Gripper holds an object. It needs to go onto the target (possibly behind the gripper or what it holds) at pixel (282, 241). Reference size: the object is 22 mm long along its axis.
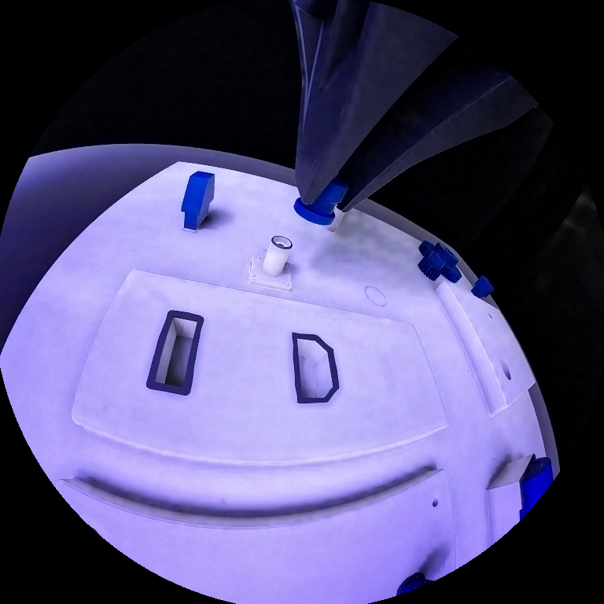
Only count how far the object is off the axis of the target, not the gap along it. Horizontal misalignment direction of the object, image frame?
right

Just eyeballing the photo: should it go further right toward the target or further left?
It should go further left.
